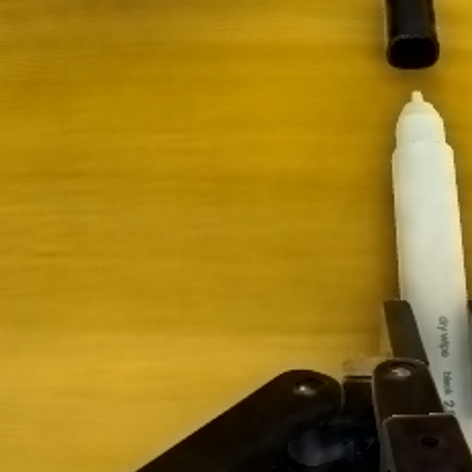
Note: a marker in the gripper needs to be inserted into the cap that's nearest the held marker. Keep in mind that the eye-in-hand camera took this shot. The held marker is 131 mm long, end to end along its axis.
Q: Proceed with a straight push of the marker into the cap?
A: Yes. It's lined up and straight, so push it straight in.
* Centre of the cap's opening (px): [413, 52]
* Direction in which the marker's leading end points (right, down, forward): [-0.02, -0.90, 0.43]
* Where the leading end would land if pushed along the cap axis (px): [412, 55]
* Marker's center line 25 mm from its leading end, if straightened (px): [421, 158]
